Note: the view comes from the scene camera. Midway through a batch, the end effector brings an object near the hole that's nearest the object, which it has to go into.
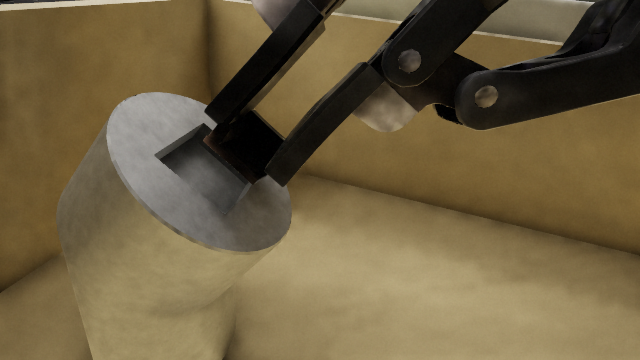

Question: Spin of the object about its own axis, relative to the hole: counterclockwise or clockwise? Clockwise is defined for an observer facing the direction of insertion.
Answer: clockwise

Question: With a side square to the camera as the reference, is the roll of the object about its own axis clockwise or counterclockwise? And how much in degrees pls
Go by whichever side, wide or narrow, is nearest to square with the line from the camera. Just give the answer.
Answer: clockwise, 7 deg

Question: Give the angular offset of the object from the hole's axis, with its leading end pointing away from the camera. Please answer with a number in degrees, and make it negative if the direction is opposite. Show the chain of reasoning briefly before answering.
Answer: If it were straight, the object would be seen about 58° from end-on
It's seen about 71° from end-on
Its back end leans 71 - 58 = 13° away from the camera, so its leading end points towards the camera
Answer: -13

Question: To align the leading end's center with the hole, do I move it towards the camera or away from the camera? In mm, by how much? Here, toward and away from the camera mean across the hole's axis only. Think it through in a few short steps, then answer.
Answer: Leading end at (240, 157), hole at (214, 165)
Gap along the axis ≈ 4.5 mm
Pushed straight in, it lands at (231, 167)
Its miss has a component of 10.0 px away from the camera
Scale that way ≈ 2.05 px/mm
Offset = 10.0 / 2.05 = 4.9 mm
Answer: towards, 4.9 mm

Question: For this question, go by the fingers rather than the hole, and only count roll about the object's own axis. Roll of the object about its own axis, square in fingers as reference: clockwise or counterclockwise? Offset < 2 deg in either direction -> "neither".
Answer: clockwise

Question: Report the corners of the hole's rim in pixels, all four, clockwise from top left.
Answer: (153, 154), (203, 122), (261, 174), (226, 217)

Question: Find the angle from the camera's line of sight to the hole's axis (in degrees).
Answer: 55 deg

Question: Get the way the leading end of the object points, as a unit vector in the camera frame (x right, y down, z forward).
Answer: [-0.67, 0.70, 0.24]

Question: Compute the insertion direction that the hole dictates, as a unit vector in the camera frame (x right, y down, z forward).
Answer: [-0.66, 0.61, 0.44]

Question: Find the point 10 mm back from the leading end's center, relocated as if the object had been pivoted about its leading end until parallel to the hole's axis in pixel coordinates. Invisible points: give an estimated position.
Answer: (262, 133)
